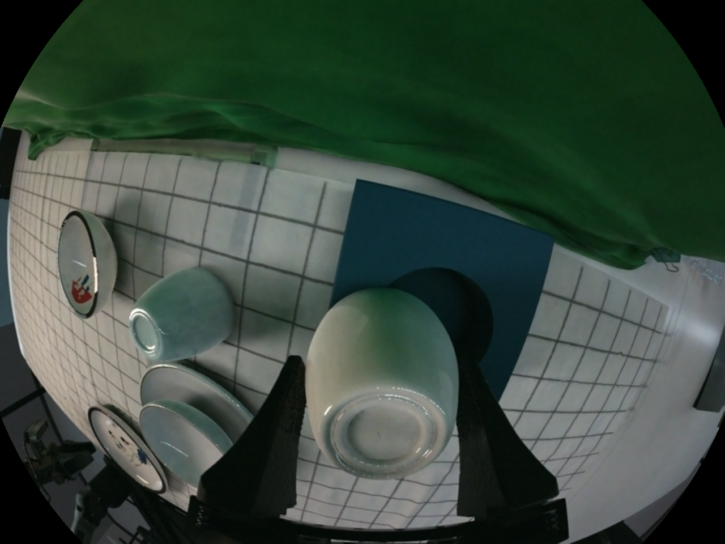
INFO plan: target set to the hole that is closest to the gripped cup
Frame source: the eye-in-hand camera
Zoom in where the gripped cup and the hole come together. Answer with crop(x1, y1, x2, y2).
crop(230, 174, 600, 544)
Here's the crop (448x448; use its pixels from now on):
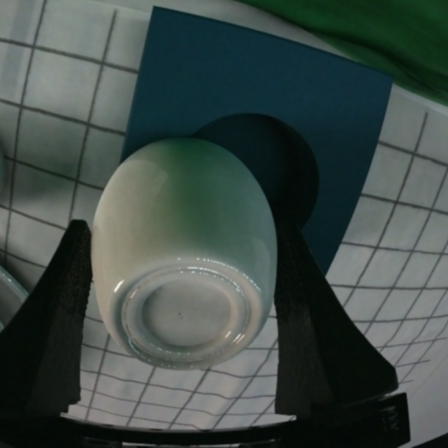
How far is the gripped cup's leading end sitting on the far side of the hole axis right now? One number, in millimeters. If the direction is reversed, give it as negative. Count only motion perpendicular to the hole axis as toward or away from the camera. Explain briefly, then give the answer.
Leading end at [181, 217], hole at [244, 194]
Gap along the axis ≈ 2.9 mm
Pushed straight in, it lands at [181, 214]
Its miss has a component of 4.2 px further from the camera
Scale that way ≈ 1.9 px/mm
Offset = 4.2 / 1.9 = 2.2 mm
=> +2.2
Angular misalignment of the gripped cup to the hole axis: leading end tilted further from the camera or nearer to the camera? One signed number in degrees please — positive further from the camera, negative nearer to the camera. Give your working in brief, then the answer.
If it were straight, the gripped cup would be seen about 26° from end-on
It's seen about 21° from end-on
Its rear end leans 26 - 21 = 5° nearer to the camera, so its leading end points further from the camera
=> +5
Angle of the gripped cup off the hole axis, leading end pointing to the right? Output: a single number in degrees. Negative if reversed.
-2
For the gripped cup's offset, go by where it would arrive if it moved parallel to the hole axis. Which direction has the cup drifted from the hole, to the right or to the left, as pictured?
It has drifted to the left.
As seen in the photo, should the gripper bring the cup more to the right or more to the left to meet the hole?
It should bring it more to the right.
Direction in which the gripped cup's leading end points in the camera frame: [0.04, -0.07, 1.00]
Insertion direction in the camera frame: [0.05, -0.15, 0.99]
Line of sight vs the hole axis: 25°
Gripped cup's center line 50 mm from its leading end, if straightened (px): [182, 282]
